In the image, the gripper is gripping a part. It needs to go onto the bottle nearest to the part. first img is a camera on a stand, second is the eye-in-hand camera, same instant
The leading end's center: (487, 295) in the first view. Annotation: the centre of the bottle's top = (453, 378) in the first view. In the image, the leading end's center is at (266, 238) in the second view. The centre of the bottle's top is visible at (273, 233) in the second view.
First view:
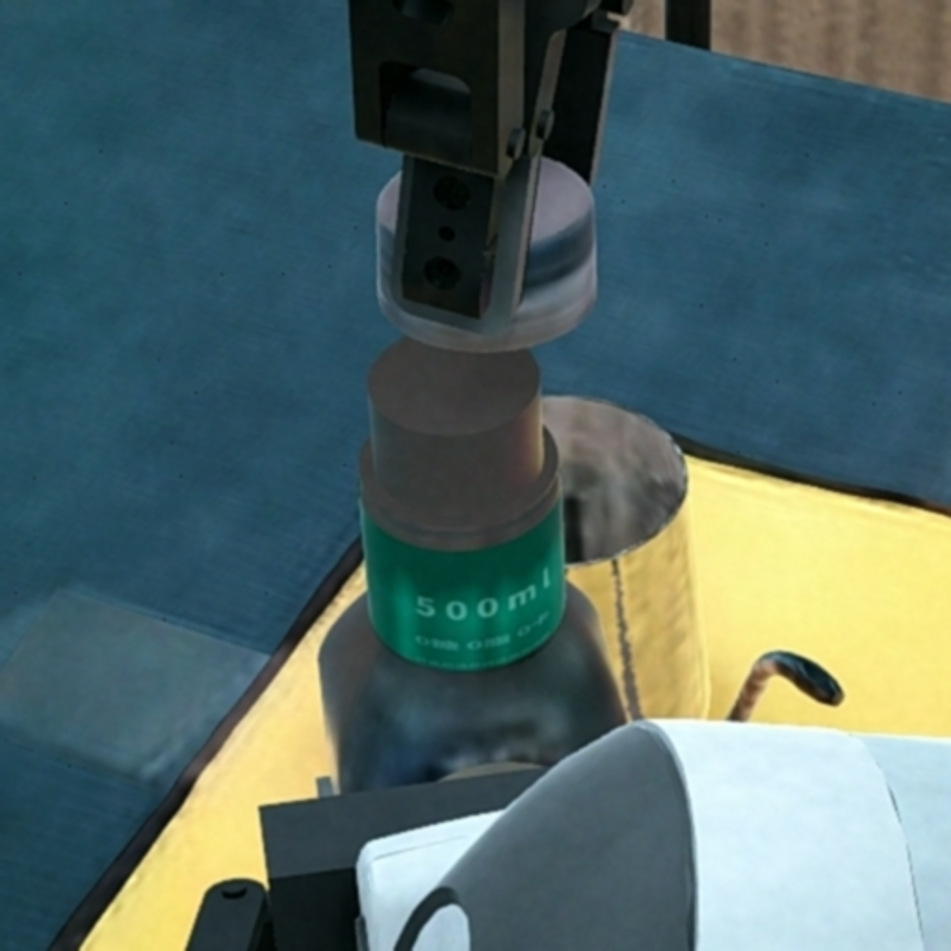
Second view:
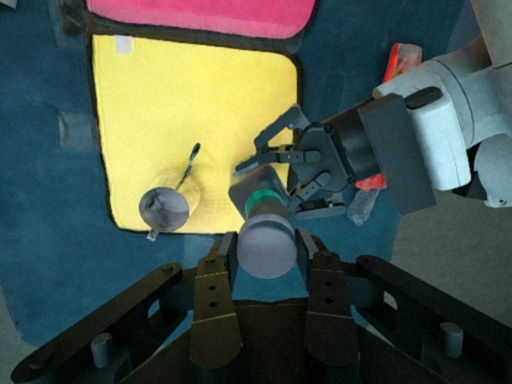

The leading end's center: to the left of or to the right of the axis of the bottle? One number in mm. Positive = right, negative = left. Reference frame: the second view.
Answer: -6.3
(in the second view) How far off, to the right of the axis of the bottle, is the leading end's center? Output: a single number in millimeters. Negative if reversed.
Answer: -6.3
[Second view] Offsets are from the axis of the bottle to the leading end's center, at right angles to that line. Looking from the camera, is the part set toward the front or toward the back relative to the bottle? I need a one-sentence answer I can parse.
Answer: It is set toward the front.
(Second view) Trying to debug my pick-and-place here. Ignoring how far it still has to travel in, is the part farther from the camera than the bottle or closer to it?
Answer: Closer
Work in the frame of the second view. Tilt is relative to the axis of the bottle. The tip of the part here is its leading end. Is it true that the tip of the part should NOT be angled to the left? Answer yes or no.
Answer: no
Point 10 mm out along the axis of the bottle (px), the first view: (450, 335)
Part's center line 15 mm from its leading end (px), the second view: (266, 249)
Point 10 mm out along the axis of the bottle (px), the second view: (276, 239)
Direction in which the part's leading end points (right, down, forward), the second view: [0.02, -0.33, 0.94]
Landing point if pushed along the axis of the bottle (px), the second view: (263, 228)
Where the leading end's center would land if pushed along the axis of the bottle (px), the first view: (490, 358)
